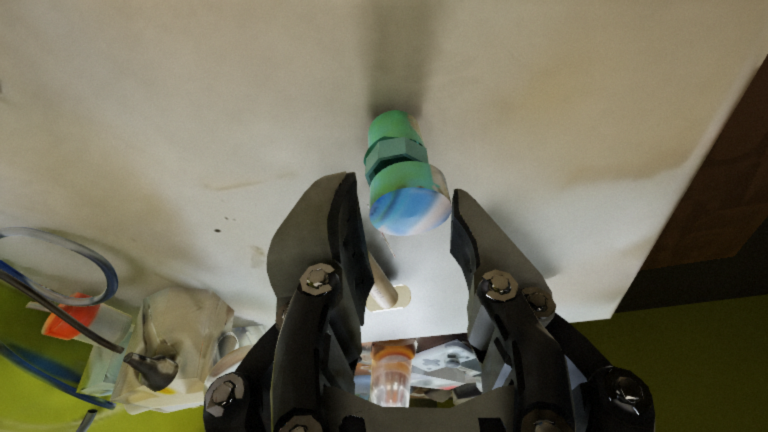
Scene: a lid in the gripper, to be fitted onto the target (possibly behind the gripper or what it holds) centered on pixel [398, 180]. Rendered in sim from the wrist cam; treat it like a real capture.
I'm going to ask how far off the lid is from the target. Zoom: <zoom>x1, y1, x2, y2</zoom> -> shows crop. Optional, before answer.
<zoom>340, 130, 470, 260</zoom>
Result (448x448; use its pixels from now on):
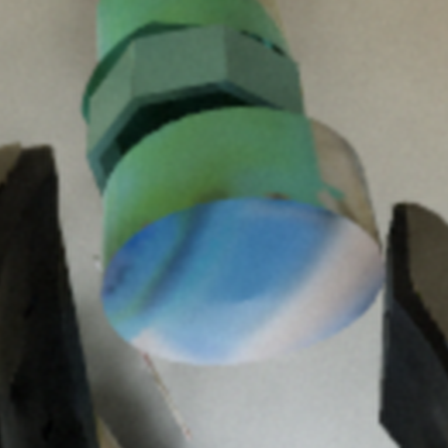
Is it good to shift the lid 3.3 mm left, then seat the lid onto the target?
No. Tilt the lid's back end 3 degrees to the near side, pivoting on its leading end. Then make that move, and push it straight on.
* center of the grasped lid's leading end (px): [231, 203]
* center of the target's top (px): [202, 172]
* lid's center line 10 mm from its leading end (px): [234, 271]
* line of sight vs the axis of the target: 44 degrees
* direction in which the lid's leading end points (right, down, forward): [0.01, -0.81, 0.59]
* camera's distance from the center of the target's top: 13.7 cm
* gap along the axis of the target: 5.3 mm
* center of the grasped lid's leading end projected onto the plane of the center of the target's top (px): [230, 172]
